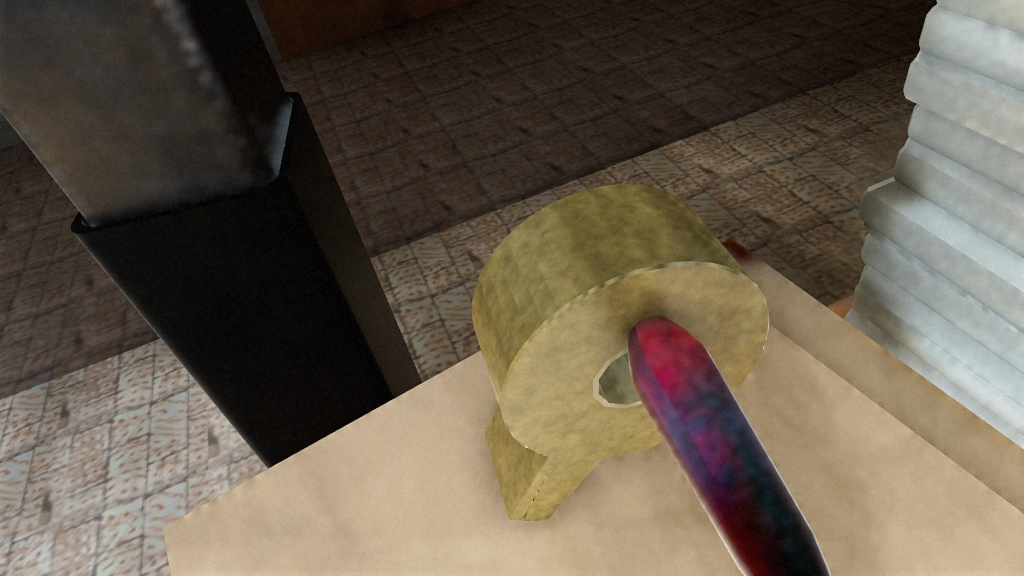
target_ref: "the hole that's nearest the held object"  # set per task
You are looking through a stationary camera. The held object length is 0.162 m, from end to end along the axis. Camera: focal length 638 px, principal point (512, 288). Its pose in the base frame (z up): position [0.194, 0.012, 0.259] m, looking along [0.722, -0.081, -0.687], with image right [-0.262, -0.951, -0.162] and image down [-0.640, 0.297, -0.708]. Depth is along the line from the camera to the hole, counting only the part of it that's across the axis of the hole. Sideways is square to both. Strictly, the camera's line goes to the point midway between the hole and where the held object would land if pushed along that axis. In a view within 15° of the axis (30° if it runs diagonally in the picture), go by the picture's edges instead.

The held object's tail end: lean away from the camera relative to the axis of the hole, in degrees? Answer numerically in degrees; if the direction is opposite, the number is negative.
1

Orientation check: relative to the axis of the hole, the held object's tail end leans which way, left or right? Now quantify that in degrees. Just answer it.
left, 1°

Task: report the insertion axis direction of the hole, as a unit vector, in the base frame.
[1.00, 0.00, 0.00]

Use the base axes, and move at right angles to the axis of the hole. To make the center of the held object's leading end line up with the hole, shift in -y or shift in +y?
+y

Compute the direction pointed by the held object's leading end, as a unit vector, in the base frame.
[1.00, -0.01, 0.02]

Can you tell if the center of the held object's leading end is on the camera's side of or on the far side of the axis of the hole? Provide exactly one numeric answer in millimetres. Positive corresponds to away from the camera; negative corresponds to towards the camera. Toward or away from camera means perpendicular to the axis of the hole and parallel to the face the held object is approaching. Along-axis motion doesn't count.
-13.9

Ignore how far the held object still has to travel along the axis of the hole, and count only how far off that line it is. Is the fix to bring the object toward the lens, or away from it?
Away from the lens, 13.9 mm.
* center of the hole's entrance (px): (639, 375)
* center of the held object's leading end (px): (649, 332)
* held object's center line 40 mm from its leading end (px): (745, 497)
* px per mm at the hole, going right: 4.3
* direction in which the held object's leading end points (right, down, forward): [-0.26, -0.65, 0.71]
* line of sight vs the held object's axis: 53°
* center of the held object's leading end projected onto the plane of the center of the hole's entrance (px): (647, 328)
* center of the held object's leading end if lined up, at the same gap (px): (640, 379)
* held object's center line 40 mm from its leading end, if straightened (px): (747, 495)
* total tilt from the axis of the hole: 1°
